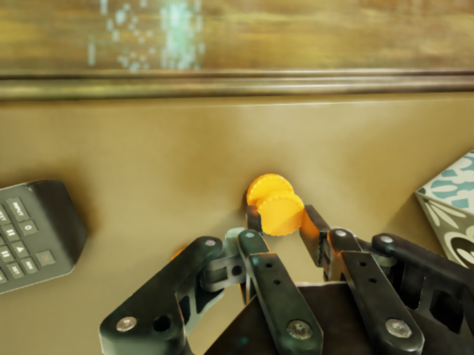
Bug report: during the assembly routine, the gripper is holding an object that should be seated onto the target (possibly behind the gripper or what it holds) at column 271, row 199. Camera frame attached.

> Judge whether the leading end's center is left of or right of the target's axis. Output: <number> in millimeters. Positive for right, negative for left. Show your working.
Leading end at (278, 210), target at (271, 199)
Gap along the axis ≈ 8.6 mm
Pushed straight on, it lands at (274, 205)
Its miss has a component of 3.0 px right
Scale that way ≈ 1.43 px/mm
Offset = 3.0 / 1.43 = 2.1 mm
Answer: 2.1

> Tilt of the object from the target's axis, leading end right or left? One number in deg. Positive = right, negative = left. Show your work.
Leading end at (278, 210)
10 mm back along its center line: (281, 220)
If it were straight, that would be at (283, 217)
The difference has a component of 2.4 px left
At about 1.57 px/mm, that's 2.4 / 1.57 = 1.5 mm
Its back end leans asin(1.5 / 10) = 9° that way, so its leading end points right
Answer: 9

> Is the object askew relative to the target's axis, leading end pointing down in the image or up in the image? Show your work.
Leading end at (278, 210)
10 mm back along its center line: (281, 220)
If it were straight, that would be at (283, 217)
The difference has a component of 3.9 px down in the image
At about 1.5 px/mm, that's 3.9 / 1.5 = 2.6 mm
Its back end leans asin(2.6 / 10) = 15° that way, so its leading end points up in the image
Answer: up

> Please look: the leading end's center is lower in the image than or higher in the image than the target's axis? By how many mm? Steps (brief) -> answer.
Leading end at (278, 210), target at (271, 199)
Gap along the axis ≈ 8.6 mm
Pushed straight on, it lands at (274, 205)
Its miss has a component of 6.6 px down in the image
Scale that way ≈ 1.39 px/mm
Offset = 6.6 / 1.39 = 4.7 mm
Answer: lower, 4.7 mm

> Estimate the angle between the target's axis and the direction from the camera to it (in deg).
27 degrees

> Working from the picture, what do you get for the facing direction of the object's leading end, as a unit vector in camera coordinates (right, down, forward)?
[-0.01, -0.51, 0.86]

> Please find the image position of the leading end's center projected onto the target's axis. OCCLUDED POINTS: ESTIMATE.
(275, 203)

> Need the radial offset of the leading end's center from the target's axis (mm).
5.2 mm
